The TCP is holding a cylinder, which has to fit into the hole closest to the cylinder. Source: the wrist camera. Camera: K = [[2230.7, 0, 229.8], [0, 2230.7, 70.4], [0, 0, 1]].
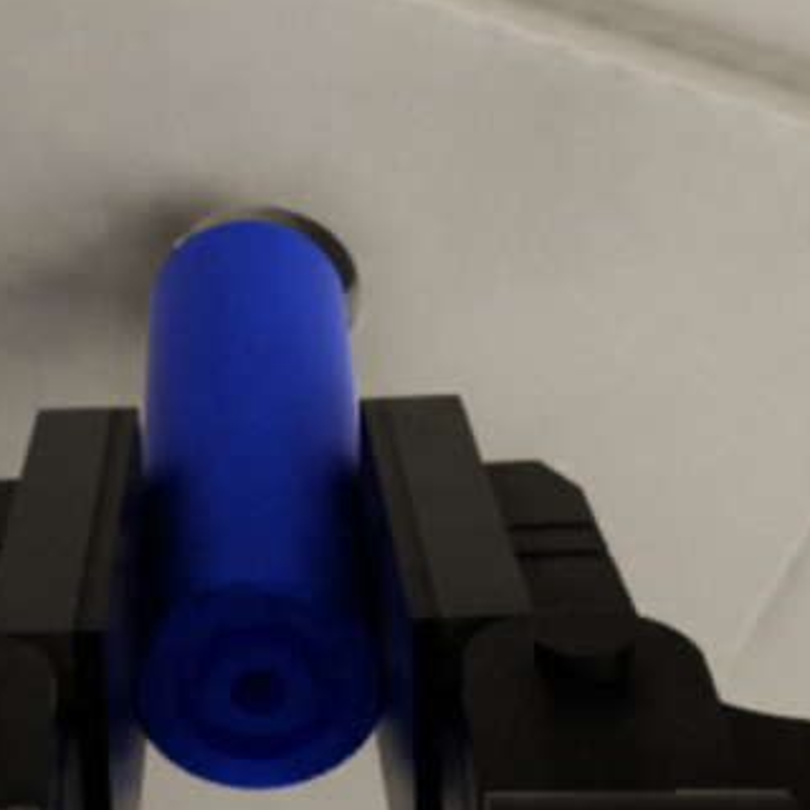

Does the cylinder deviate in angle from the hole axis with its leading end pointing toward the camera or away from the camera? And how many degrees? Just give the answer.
Away, 5 deg
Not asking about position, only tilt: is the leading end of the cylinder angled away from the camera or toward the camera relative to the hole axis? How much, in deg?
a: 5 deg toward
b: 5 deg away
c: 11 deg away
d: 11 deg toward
b
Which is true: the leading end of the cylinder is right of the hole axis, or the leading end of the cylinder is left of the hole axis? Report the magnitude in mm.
Left, 1.0 mm
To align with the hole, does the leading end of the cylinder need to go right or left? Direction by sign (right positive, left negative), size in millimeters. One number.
1.0
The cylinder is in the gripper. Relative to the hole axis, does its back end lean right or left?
Right
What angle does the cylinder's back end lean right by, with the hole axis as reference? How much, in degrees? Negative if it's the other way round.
4
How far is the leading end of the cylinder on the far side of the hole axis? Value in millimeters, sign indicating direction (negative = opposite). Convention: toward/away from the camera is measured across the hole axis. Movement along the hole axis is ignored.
-5.3
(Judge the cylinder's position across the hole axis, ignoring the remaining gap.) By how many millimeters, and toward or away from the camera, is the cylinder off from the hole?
5.3 mm toward the camera.
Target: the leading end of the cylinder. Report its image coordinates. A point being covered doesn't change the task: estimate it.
(246, 304)
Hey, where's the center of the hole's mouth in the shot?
(260, 291)
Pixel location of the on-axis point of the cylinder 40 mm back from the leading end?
(256, 601)
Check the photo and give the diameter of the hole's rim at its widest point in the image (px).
197 px
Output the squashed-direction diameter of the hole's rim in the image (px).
163 px
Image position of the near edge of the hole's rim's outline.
(270, 208)
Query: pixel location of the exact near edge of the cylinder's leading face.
(256, 218)
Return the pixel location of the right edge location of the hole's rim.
(358, 304)
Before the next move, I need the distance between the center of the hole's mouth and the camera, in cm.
19.7 cm
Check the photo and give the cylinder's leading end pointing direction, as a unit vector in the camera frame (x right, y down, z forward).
[-0.01, -0.39, 0.92]
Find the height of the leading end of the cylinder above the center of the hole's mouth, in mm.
10.1 mm
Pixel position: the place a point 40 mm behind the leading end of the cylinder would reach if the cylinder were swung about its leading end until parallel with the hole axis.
(203, 641)
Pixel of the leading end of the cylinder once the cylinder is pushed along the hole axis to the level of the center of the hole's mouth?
(255, 239)
